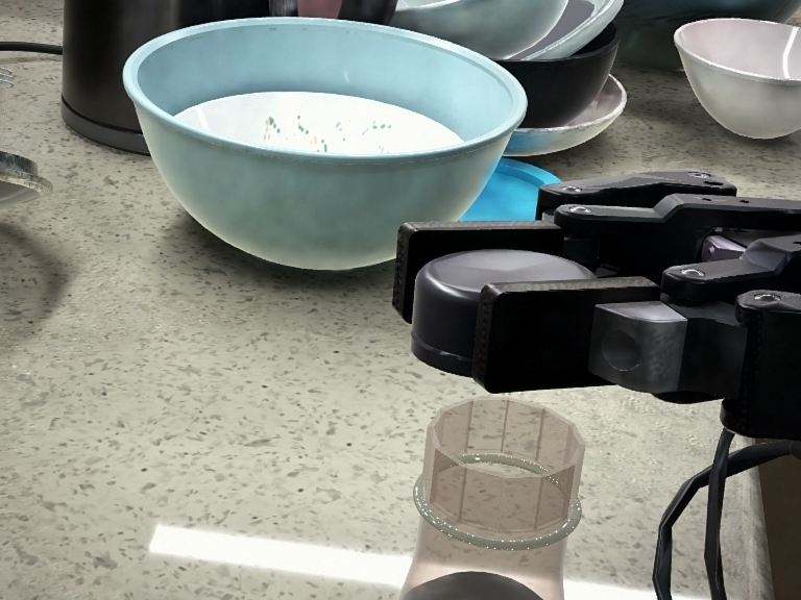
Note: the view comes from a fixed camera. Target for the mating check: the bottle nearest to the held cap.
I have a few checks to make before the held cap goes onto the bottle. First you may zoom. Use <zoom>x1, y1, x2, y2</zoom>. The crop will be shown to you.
<zoom>340, 260, 670, 590</zoom>
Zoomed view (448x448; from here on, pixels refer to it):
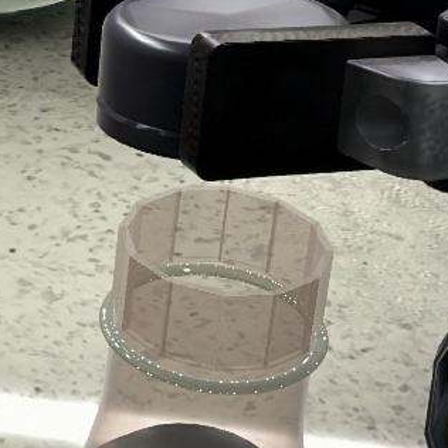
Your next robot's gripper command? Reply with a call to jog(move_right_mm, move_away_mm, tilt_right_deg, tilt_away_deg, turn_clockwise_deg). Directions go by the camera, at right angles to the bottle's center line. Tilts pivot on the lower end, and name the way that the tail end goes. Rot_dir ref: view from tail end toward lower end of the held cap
jog(2.8, 4.1, 5, -8, 0)
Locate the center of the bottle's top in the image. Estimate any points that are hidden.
(226, 238)
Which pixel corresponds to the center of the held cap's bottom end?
(223, 121)
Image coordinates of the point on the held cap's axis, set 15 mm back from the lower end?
(227, 31)
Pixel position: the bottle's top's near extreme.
(219, 295)
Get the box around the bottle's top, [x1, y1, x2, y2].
[119, 185, 332, 296]
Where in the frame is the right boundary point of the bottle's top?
(333, 253)
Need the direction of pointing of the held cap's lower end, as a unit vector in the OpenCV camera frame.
[-0.02, 0.95, 0.31]
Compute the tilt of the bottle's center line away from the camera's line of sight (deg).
60 degrees
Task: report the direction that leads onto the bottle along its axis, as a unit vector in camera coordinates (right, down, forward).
[-0.09, 0.89, 0.44]
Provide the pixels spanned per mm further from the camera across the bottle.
3.1
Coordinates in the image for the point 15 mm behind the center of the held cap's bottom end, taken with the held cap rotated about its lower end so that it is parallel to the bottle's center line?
(234, 37)
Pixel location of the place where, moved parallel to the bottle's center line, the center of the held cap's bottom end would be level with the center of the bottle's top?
(207, 249)
